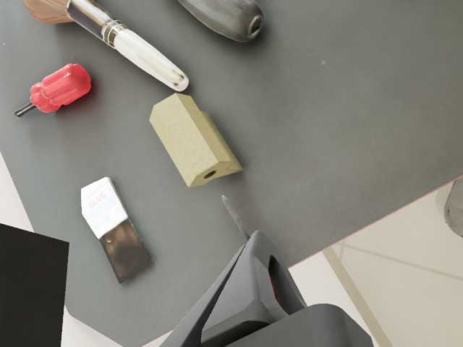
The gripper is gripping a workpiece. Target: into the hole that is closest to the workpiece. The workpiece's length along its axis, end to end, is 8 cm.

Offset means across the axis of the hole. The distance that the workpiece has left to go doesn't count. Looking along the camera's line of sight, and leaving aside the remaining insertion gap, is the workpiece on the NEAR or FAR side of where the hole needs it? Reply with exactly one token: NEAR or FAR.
NEAR
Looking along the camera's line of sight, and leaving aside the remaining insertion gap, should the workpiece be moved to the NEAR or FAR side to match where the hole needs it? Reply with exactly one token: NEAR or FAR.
FAR
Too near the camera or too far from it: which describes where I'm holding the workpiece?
Too near the camera.
